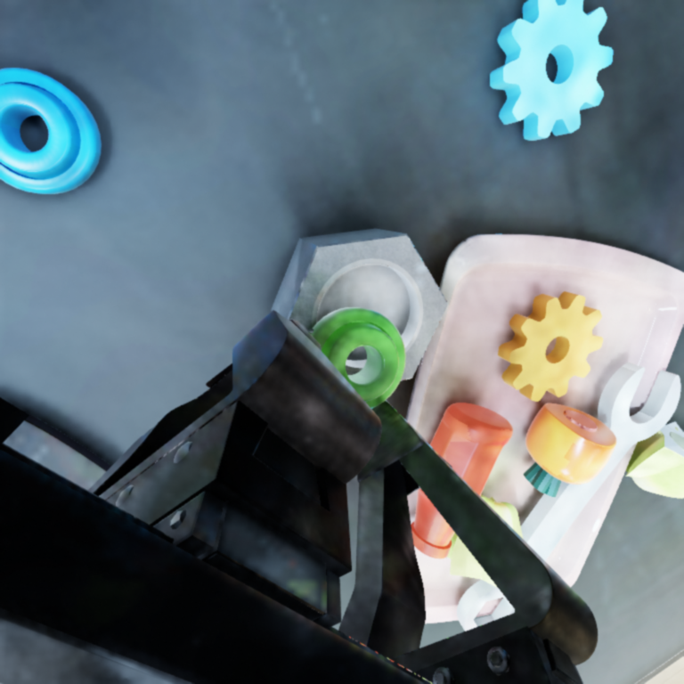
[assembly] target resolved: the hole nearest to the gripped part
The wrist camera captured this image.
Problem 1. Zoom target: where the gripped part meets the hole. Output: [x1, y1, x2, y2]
[180, 190, 480, 490]
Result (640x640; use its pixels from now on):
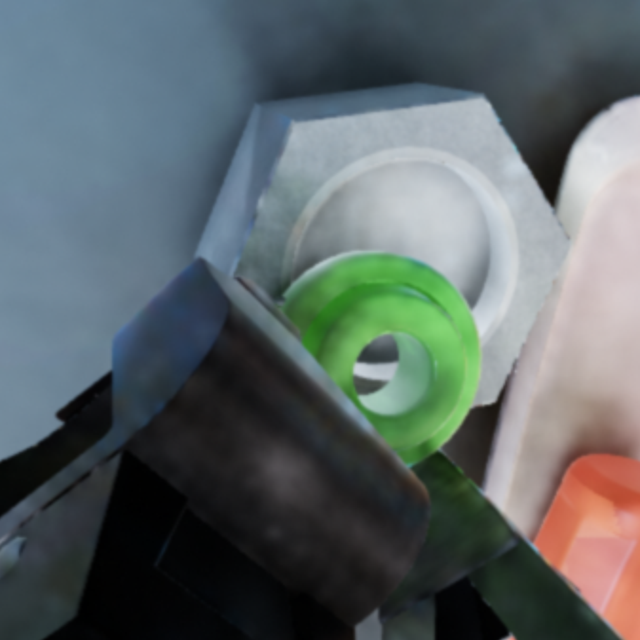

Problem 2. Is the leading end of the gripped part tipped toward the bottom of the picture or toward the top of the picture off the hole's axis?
Down

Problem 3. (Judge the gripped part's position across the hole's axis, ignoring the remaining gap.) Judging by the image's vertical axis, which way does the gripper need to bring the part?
Up

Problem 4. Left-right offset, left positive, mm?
9.7 mm

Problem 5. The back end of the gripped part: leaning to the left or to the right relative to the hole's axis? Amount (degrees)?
2.7 degrees right

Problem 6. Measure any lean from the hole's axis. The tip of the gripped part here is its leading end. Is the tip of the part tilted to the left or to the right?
The tip is tilted to the left.

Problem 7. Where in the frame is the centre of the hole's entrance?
(404, 274)

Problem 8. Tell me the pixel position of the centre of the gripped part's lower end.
(363, 359)

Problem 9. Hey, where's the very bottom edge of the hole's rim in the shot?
(401, 382)

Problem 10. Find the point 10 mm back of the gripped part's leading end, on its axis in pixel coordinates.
(386, 371)

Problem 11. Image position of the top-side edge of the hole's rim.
(407, 156)

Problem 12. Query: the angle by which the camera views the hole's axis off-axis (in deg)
25.3

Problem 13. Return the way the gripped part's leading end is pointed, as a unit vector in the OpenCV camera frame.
[-0.32, -0.14, 0.94]

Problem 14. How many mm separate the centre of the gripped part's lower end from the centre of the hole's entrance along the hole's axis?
8.6 mm

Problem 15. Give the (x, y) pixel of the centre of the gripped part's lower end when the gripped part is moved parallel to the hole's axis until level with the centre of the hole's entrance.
(348, 341)

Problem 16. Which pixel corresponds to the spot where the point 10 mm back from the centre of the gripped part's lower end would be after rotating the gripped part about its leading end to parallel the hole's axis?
(383, 383)

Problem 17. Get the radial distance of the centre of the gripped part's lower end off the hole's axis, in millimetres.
14.7
